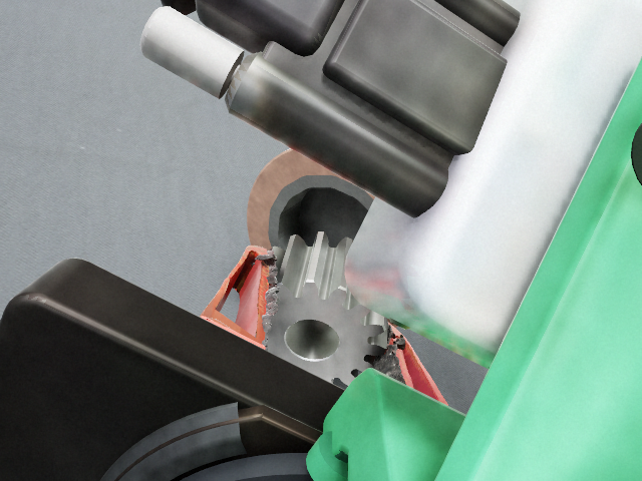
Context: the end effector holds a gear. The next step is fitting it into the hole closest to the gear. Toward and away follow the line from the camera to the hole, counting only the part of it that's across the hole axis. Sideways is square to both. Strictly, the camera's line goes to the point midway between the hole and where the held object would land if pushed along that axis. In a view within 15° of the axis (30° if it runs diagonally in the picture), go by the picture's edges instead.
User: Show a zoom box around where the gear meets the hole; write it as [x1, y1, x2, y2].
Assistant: [200, 130, 500, 430]
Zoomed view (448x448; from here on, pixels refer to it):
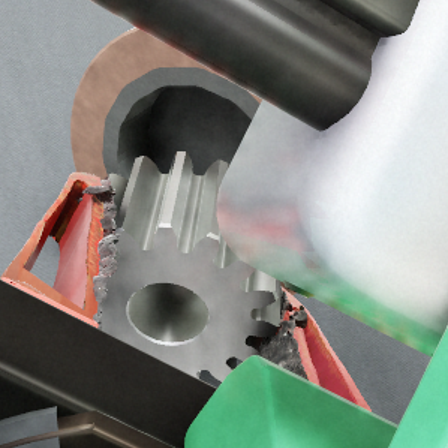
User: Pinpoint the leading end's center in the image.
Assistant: [183, 233]
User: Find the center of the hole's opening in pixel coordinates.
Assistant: [195, 174]
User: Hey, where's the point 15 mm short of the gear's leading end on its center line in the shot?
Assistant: [174, 279]
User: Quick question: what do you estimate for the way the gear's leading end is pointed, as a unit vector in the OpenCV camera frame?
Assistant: [0.12, -0.53, 0.84]
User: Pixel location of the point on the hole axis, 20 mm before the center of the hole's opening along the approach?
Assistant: [152, 211]
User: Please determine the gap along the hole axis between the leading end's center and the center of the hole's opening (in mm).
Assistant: 20.2
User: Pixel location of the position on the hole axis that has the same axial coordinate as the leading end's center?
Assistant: [151, 211]
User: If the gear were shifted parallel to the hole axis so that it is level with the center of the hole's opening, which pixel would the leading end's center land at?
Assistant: [224, 194]
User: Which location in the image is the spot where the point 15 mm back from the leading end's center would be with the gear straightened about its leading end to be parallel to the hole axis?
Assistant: [146, 268]
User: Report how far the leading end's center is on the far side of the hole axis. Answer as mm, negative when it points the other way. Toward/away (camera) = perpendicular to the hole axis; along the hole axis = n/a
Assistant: -2.5
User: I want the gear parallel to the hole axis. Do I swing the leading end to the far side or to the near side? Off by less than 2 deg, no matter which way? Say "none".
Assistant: Near side
